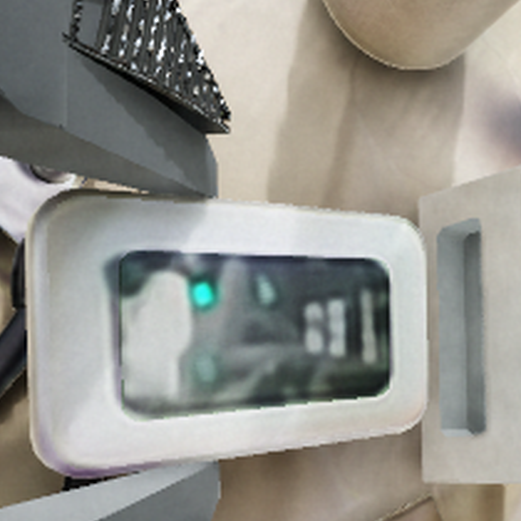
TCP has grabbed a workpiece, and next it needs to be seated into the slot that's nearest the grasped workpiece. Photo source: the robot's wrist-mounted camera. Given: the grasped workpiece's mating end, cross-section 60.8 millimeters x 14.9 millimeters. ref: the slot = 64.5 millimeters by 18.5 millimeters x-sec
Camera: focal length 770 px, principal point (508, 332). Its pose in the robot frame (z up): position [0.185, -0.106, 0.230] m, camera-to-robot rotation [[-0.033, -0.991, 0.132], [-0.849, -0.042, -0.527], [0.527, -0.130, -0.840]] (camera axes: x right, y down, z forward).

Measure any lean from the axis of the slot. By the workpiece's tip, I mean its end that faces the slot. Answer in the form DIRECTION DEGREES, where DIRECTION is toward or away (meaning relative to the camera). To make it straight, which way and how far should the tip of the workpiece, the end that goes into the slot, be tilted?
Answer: away 8

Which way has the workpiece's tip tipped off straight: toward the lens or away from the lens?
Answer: Toward the lens, by 8°.

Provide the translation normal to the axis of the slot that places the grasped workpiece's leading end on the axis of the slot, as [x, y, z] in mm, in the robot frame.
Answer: [-1.0, -2.3, 7.3]

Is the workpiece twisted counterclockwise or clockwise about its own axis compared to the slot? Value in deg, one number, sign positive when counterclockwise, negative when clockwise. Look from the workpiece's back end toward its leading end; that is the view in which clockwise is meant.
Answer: -7

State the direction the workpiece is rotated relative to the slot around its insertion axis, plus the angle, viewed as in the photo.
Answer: clockwise, 7°

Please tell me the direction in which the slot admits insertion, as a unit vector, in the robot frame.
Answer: [0.00, -0.95, -0.31]

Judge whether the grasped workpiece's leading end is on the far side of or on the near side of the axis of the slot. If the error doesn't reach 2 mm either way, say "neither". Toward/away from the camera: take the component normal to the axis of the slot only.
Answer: far side

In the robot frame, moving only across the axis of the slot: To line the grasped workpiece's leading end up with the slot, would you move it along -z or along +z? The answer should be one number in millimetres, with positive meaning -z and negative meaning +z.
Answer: -7

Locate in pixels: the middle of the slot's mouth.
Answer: (460, 327)

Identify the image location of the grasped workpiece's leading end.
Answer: (416, 323)

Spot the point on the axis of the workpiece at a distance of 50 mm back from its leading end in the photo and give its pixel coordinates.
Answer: (250, 327)

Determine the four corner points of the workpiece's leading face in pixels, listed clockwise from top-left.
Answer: (401, 239), (428, 234), (432, 411), (404, 407)

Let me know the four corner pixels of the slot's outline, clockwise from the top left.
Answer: (436, 228), (480, 215), (486, 436), (440, 437)

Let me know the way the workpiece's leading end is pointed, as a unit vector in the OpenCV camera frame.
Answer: [0.75, -0.03, 0.66]

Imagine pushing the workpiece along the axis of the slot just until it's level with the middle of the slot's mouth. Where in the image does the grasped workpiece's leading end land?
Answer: (442, 326)

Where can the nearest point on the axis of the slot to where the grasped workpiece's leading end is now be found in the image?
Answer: (435, 324)
